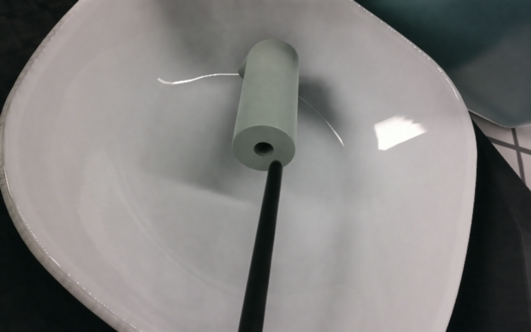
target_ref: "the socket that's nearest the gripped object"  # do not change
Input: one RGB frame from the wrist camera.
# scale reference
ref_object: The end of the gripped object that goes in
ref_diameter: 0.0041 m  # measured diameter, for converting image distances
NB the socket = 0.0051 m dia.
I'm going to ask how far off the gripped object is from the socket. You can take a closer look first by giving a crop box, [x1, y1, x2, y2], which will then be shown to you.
[200, 120, 350, 270]
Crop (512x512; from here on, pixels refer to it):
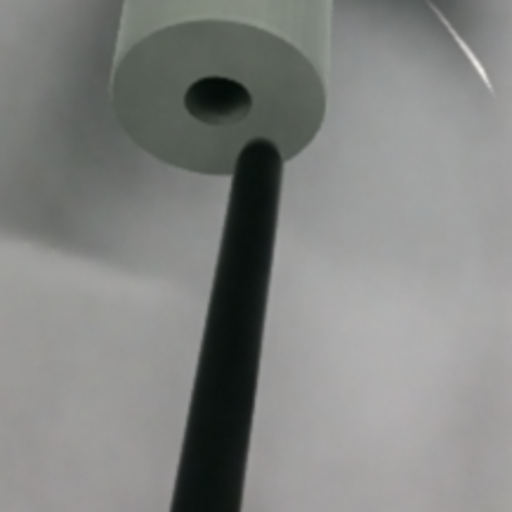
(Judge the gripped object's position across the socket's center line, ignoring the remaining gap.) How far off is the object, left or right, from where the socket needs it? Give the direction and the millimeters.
3.7 mm right
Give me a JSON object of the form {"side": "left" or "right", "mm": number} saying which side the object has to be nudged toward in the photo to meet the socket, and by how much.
{"side": "left", "mm": 3.7}
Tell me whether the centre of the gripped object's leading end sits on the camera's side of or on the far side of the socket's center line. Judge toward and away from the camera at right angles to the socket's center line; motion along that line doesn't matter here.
far side
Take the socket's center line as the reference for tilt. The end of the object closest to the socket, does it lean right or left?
It leans right.
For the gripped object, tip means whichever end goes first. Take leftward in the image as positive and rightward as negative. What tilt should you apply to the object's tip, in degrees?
3.2°
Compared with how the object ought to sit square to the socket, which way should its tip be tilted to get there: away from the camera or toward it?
Toward it
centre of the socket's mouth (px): (218, 101)
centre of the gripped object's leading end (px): (262, 148)
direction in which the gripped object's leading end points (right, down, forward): [0.13, -0.69, 0.71]
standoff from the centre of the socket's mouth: 2.8 mm
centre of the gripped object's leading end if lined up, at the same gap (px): (215, 127)
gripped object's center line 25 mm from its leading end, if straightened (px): (241, 422)
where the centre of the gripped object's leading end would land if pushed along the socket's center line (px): (264, 122)
